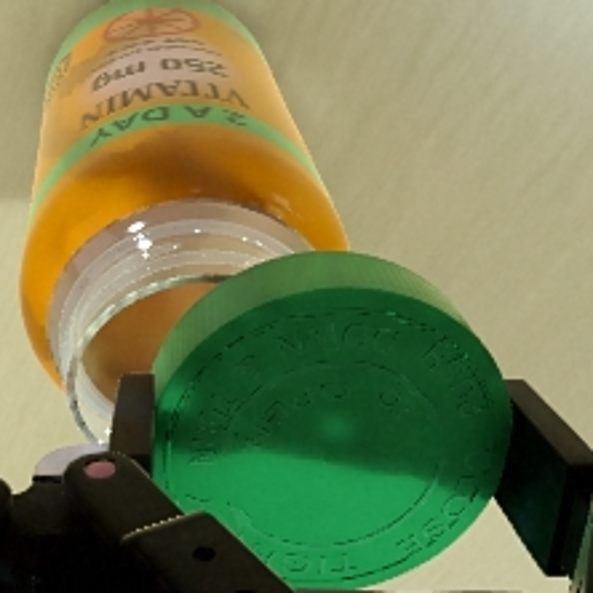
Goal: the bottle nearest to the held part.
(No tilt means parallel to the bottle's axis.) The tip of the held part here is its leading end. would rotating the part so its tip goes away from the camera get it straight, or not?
no
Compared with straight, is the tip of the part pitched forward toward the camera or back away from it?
The tip is pitched back away from the camera.
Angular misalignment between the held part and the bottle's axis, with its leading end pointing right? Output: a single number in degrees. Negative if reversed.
1
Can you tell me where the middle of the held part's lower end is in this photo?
(313, 409)
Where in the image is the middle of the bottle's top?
(201, 389)
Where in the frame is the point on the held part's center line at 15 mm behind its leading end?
(326, 449)
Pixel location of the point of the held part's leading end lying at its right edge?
(480, 371)
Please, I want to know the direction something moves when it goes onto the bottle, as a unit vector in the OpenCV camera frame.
[-0.09, -0.60, 0.79]
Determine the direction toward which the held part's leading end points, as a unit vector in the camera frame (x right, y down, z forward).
[-0.03, -0.46, 0.89]
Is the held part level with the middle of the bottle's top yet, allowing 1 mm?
no
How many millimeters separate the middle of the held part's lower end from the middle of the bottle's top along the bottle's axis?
16.8 mm
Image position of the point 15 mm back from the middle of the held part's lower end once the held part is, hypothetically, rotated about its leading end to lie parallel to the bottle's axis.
(329, 459)
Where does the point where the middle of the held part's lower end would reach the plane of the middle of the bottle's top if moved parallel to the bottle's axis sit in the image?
(297, 360)
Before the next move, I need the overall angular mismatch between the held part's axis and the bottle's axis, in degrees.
11°
